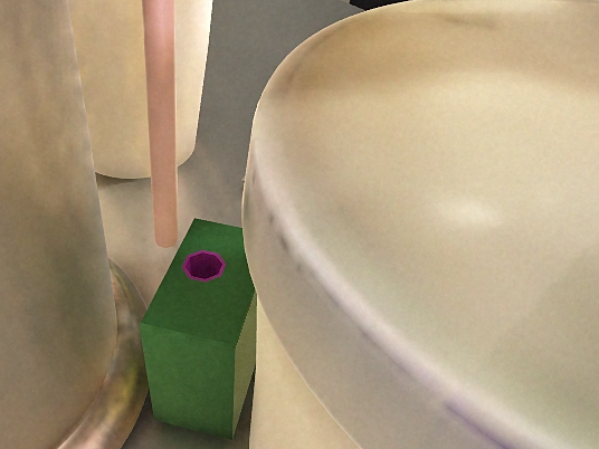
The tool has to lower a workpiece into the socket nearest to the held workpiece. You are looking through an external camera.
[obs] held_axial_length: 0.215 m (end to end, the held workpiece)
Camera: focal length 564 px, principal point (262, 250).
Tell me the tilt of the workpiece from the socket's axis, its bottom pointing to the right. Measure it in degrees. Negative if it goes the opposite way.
-2
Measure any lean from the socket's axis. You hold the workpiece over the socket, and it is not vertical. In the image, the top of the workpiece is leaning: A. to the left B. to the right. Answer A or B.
B
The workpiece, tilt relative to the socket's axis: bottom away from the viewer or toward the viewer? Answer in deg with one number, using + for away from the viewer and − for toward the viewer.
0
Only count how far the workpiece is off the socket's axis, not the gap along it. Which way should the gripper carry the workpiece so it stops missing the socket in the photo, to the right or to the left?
It should carry it to the right.
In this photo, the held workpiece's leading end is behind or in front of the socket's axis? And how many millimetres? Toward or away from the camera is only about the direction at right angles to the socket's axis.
3.2 mm behind
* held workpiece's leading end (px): (166, 241)
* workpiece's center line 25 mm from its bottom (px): (163, 156)
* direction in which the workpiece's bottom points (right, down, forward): [-0.09, 0.72, 0.69]
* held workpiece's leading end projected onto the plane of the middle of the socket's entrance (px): (167, 258)
